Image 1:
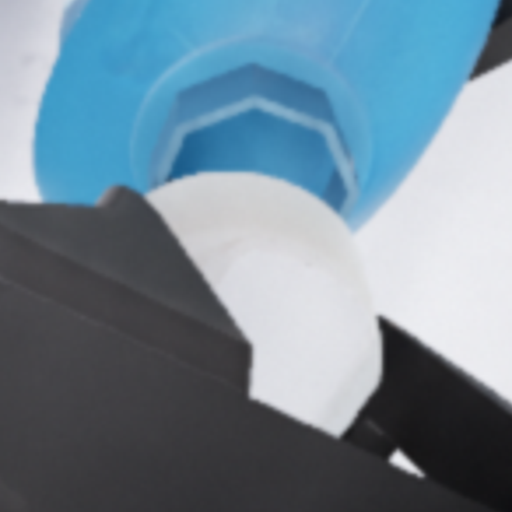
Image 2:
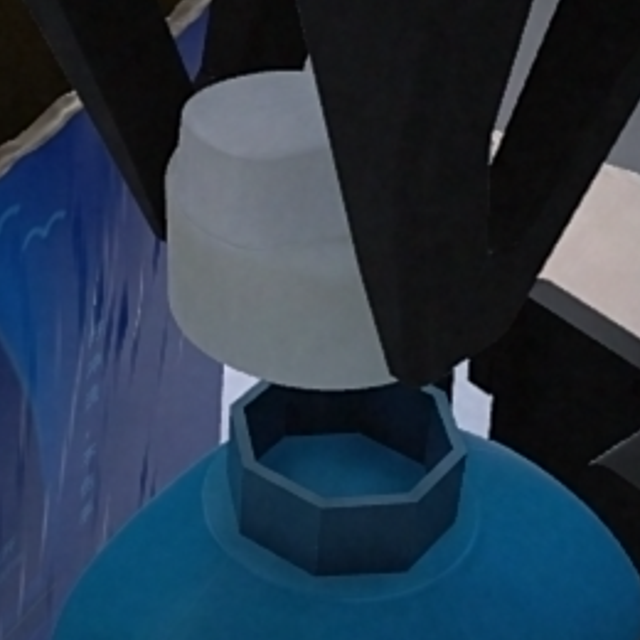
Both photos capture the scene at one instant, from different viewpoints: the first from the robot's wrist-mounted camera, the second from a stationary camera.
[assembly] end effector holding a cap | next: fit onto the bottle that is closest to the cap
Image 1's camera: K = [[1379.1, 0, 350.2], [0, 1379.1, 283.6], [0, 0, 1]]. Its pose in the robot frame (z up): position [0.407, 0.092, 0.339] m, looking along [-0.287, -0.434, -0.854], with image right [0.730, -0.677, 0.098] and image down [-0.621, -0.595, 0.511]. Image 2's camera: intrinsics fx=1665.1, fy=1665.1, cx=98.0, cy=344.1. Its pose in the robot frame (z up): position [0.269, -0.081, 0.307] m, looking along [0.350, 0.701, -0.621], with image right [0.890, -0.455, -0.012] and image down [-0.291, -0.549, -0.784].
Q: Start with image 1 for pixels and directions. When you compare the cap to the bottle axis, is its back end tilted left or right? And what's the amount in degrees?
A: 1 degree left
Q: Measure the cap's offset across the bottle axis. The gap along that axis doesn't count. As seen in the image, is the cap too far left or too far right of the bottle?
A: Too far left
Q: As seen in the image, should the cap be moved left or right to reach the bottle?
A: Right
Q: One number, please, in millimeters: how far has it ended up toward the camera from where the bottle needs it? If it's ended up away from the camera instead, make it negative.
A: -2 mm
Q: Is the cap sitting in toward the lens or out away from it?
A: out
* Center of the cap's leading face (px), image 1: [229, 295]
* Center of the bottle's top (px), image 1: [255, 194]
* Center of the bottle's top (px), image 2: [346, 428]
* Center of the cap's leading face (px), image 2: [321, 292]
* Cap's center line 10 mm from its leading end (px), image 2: [327, 211]
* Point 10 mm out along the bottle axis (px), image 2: [354, 358]
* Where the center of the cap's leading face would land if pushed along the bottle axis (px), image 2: [308, 436]
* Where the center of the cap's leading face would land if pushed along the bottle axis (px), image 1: [225, 214]
